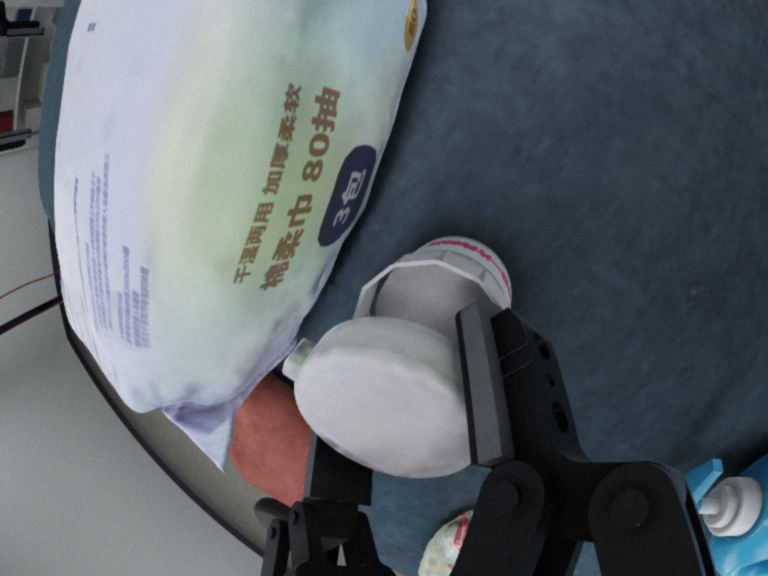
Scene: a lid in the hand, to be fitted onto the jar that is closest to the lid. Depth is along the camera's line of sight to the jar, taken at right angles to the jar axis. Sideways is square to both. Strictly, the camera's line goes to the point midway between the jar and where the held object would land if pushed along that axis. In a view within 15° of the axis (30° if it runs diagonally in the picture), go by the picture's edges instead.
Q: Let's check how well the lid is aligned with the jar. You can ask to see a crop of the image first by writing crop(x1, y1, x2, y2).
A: crop(270, 220, 570, 520)
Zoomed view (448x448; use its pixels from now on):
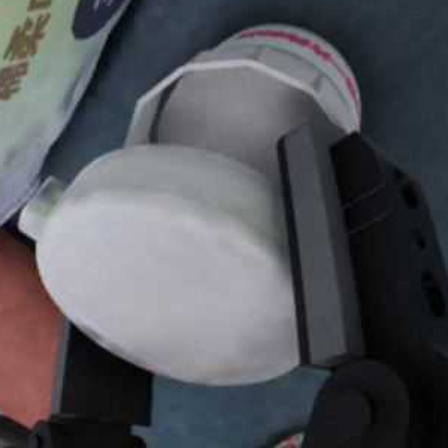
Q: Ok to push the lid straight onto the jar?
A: Not yet. Swing the lid's back end 7° left and 8° closer to the camera, pivoting on its leading end. Shift the lid 10.3 mm closer to the camera. Then guide it straight on.
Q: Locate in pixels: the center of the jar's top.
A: [235, 179]
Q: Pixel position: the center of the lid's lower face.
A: [191, 255]
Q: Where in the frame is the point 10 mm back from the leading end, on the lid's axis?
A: [174, 295]
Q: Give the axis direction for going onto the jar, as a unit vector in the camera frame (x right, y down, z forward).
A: [0.38, -0.34, 0.86]
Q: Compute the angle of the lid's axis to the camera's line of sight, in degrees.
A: 51°
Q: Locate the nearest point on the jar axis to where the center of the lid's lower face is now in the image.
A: [212, 219]
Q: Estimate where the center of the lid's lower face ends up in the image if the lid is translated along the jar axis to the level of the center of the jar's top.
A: [215, 214]
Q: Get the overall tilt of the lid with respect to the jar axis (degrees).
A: 11°
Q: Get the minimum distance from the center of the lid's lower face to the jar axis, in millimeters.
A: 10.3 mm
